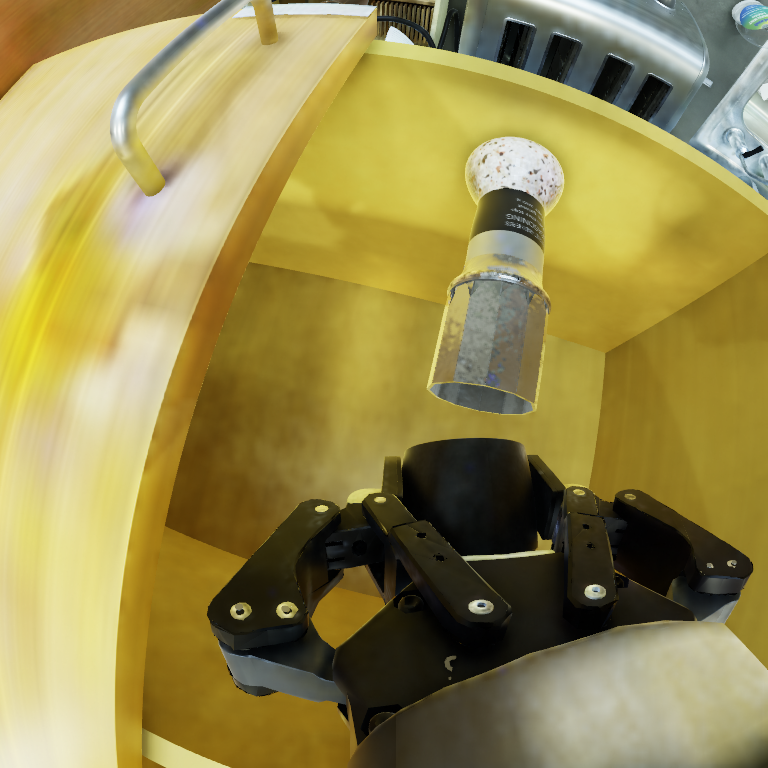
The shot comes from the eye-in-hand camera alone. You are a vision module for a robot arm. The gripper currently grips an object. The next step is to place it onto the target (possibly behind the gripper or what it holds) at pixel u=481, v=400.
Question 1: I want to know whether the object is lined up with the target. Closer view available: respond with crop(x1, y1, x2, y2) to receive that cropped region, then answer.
crop(330, 310, 640, 620)
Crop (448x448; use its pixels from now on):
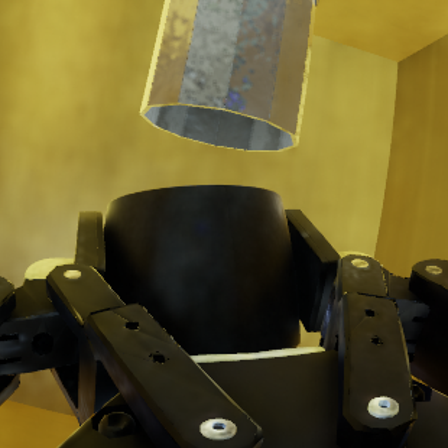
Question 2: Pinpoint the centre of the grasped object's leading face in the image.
(194, 203)
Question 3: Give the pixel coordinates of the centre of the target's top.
(218, 130)
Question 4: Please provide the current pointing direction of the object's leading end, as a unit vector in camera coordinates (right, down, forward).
[0.01, -0.94, 0.35]
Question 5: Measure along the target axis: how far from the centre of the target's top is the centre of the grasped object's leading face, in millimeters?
23.9 mm
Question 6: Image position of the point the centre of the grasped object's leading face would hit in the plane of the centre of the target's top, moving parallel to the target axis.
(211, 124)
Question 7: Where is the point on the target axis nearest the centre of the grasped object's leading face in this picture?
(202, 206)
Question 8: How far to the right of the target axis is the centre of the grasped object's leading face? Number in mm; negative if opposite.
-2.5
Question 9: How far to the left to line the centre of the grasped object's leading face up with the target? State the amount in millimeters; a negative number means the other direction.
-2.5
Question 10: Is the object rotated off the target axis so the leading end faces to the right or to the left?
left
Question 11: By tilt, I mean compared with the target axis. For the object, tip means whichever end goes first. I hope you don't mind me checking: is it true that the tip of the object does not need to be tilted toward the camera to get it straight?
No
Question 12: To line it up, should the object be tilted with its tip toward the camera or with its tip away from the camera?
Tilt it 5° with its tip toward the camera.
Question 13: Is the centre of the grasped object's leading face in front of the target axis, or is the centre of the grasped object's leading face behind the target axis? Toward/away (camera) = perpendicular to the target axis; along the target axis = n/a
in front
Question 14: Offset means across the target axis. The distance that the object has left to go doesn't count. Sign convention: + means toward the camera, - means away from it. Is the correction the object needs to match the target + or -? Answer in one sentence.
The correction is -.
